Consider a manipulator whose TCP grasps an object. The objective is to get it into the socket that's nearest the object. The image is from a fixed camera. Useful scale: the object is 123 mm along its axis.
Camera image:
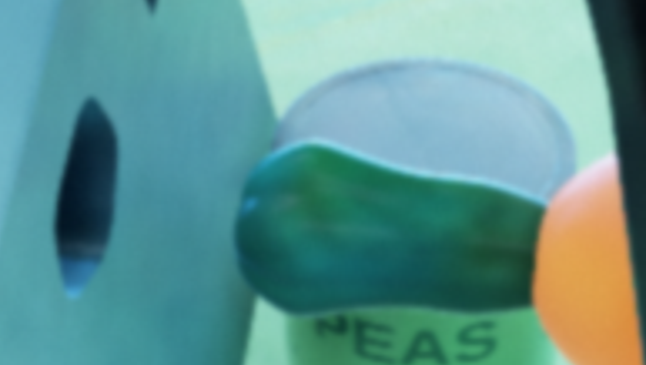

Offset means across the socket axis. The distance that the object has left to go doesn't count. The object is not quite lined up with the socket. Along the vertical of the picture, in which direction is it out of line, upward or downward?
Downward
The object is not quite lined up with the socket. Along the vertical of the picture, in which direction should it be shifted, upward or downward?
Upward
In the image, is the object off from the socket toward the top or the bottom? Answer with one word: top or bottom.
bottom
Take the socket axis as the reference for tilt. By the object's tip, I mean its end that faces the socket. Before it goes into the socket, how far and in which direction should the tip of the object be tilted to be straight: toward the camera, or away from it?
3° toward the camera
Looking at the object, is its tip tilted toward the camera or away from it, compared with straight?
away
